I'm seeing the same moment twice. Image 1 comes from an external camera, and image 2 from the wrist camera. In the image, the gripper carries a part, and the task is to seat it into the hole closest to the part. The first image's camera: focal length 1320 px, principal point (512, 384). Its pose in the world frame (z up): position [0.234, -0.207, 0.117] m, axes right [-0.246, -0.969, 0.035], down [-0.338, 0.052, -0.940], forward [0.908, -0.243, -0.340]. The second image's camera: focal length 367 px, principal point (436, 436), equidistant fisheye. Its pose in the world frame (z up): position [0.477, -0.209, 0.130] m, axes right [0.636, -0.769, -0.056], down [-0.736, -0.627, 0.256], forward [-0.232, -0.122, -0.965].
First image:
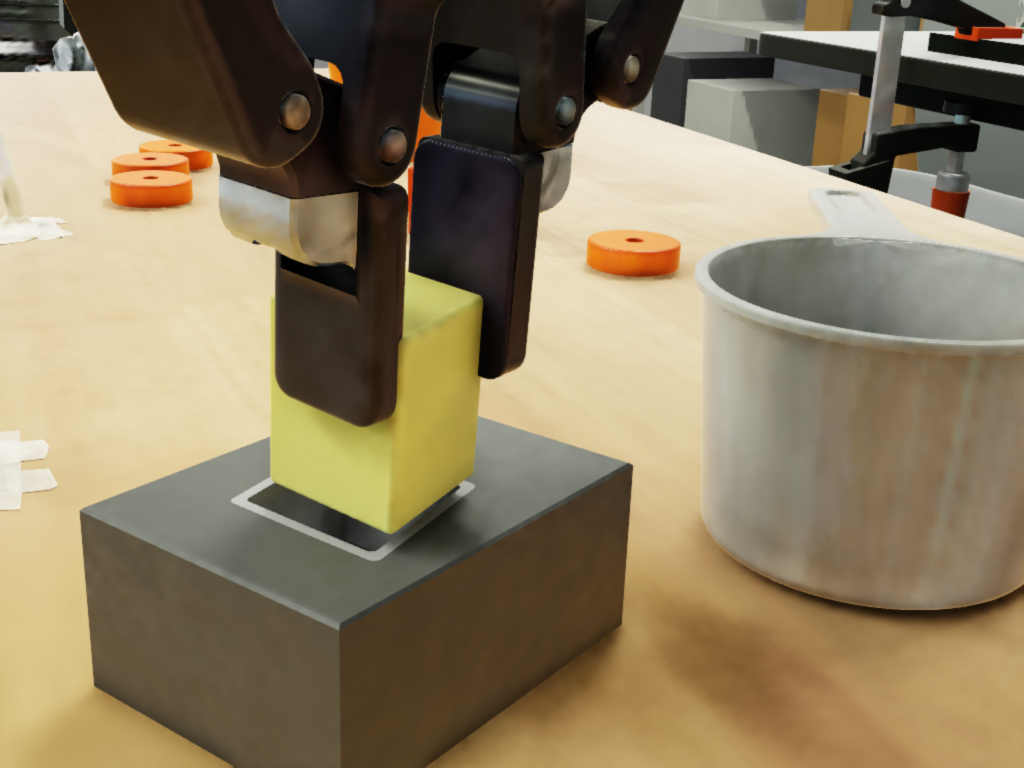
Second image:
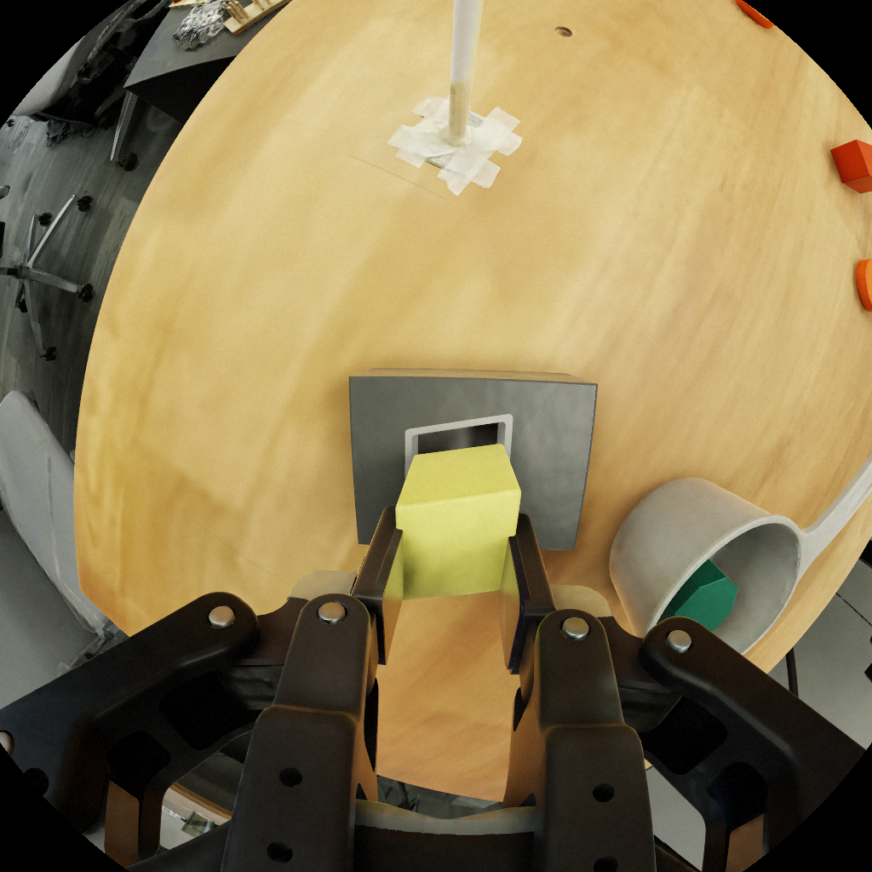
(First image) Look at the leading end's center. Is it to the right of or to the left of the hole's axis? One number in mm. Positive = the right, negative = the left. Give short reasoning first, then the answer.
Leading end at (373, 478), hole at (355, 493)
Gap along the axis ≈ 3.9 mm
Pushed straight in, it lands at (373, 499)
Its miss has a component of 18.0 px to the right
Scale that way ≈ 5.76 px/mm
Offset = 18.0 / 5.76 = 3.1 mm
Answer: 3.1

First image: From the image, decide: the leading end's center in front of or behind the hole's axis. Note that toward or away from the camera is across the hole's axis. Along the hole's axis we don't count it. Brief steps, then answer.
The first image: leading end at (373, 478), hole at (355, 493)
The second image: leading end at (457, 489), hole at (456, 473)
Let g be the gap along the axis, d the offset away from the first image's camera, and s the offset to the right in the first image
s ≈ 3.1 mm
In the first image it looks 2.4 mm out along the axis: 0.91 g + 0.42 d = 2.4
In the second image it looks 5.2 mm out along the axis: 0.35 g - 0.62 d + 0.7 s = 5.2
Solving: g = 3.9 mm, d = -2.7 mm
Answer: In front

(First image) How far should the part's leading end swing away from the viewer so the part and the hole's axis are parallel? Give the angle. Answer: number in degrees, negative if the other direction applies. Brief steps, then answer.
Leading end at (373, 478)
10 mm back along its center line: (375, 426)
If it were straight, that would be at (373, 425)
The difference has a component of 0.8 px toward the viewer
At about 2.18 px/mm, that's 0.8 / 2.18 = 0.4 mm
Its back end leans asin(0.4 / 10) = 2° that way, so its leading end points away from the viewer
Answer: -2

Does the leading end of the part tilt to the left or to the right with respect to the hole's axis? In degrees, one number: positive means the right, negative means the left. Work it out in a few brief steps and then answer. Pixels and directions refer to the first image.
Leading end at (373, 478)
10 mm back along its center line: (375, 426)
If it were straight, that would be at (373, 425)
The difference has a component of 2.0 px to the right
At about 5.91 px/mm, that's 2.0 / 5.91 = 0.3 mm
Its back end leans asin(0.3 / 10) = 2° that way, so its leading end points to the left
Answer: -2

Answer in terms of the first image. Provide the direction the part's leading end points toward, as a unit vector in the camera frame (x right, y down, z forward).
[-0.07, 0.93, 0.37]

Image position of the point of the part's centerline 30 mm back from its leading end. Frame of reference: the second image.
(456, 543)

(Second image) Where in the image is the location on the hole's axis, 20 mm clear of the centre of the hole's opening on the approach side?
(456, 499)

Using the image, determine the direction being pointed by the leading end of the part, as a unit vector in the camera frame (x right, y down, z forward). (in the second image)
[0.06, -0.30, 0.95]

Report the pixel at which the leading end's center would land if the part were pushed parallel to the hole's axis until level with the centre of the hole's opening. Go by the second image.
(457, 485)
